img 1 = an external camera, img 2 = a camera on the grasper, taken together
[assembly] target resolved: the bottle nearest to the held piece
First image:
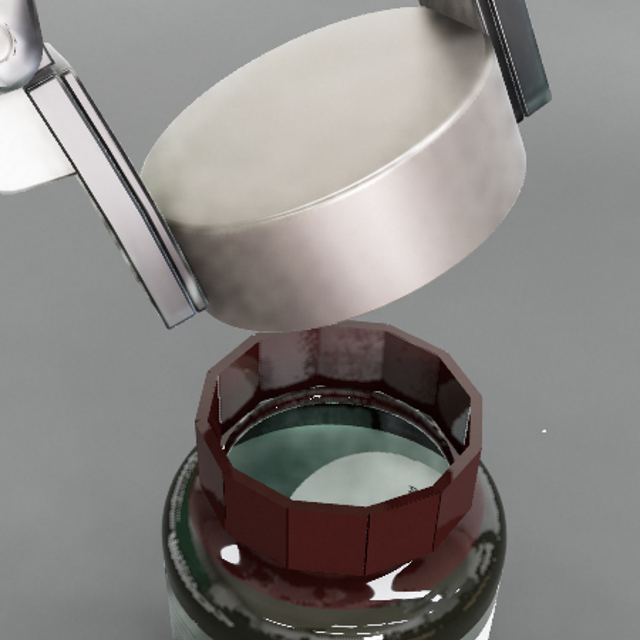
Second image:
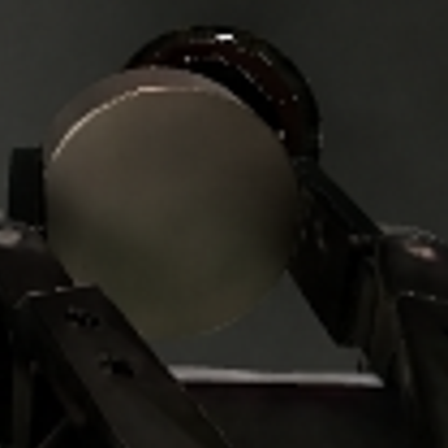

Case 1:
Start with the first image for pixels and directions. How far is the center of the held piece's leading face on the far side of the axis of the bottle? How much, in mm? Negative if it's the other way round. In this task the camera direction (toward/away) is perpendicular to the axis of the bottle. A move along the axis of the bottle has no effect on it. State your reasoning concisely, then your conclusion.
Leading end at [354, 214], bottle at [341, 408]
Gap along the axis ≈ 30.1 mm
Pushed straight on, it lands at [346, 366]
Its miss has a component of 42.7 px away from the camera
Scale that way ≈ 3.95 px/mm
Offset = 42.7 / 3.95 = 10.8 mm
=> 10.8
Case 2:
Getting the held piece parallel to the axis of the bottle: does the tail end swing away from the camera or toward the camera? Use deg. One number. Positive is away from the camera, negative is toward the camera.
-3
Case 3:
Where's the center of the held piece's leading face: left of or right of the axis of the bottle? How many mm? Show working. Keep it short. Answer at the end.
Leading end at [354, 214], bottle at [341, 408]
Gap along the axis ≈ 30.1 mm
Pushed straight on, it lands at [346, 366]
Its miss has a component of 3.0 px right
Scale that way ≈ 5.91 px/mm
Offset = 3.0 / 5.91 = 0.5 mm
=> Right, 0.5 mm
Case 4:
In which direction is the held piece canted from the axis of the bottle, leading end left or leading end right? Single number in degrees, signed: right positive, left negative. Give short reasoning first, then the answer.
Leading end at [354, 214]
10 mm back along its center line: [329, 158]
If it were straight, that would be at [357, 155]
The difference has a component of 28.5 px left
At about 6.83 px/mm, that's 28.5 / 6.83 = 4.2 mm
Its tail end leans asin(4.2 / 10) = 25° that way, so its leading end points right
=> 25
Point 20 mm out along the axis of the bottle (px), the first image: [346, 312]
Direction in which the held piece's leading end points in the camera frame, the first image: [0.35, 0.64, 0.68]
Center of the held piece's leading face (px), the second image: [152, 184]
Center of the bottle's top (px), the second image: [195, 136]
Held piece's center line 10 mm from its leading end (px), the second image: [160, 202]
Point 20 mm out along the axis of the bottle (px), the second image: [184, 141]
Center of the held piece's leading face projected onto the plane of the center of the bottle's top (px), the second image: [172, 170]
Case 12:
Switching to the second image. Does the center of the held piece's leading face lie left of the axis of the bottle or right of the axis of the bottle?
Left
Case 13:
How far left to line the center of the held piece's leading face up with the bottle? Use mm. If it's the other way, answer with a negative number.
-6.0
